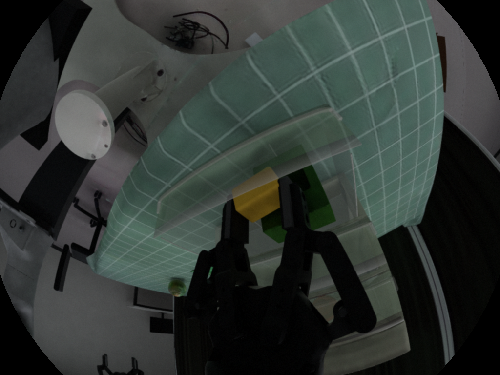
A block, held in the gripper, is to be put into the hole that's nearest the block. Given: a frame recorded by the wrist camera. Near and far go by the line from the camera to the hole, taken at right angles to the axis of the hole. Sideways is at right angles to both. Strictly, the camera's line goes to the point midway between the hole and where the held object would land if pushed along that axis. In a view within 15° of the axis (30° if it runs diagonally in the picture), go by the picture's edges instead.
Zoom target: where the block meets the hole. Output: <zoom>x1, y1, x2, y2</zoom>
<zoom>190, 140, 330, 280</zoom>
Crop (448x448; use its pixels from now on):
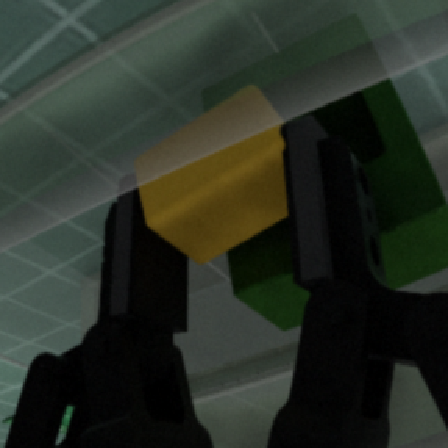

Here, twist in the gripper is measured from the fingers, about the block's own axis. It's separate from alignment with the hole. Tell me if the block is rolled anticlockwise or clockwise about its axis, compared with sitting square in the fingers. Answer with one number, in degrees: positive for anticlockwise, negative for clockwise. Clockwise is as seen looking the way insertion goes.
+19

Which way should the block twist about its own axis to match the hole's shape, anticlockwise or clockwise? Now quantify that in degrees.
Clockwise, 8°

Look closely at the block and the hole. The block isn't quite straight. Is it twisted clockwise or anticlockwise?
anticlockwise

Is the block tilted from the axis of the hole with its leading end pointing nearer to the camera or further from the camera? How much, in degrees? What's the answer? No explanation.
Nearer, 1°

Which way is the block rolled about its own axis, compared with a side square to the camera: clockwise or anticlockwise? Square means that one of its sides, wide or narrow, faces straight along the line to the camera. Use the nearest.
Clockwise

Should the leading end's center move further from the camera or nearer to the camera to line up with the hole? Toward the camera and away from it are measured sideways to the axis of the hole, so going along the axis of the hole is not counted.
Further

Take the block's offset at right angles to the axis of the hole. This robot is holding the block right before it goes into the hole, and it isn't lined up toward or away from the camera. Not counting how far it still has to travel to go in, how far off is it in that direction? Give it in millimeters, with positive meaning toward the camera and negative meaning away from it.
+4.0 mm

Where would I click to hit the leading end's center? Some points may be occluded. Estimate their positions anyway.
[249, 200]

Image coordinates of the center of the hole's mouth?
[310, 148]

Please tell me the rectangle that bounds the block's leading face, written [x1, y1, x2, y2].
[183, 135, 325, 269]

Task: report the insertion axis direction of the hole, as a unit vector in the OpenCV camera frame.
[0.52, 0.52, 0.67]

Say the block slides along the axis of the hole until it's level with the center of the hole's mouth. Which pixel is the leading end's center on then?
[256, 208]

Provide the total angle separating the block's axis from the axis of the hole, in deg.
1°
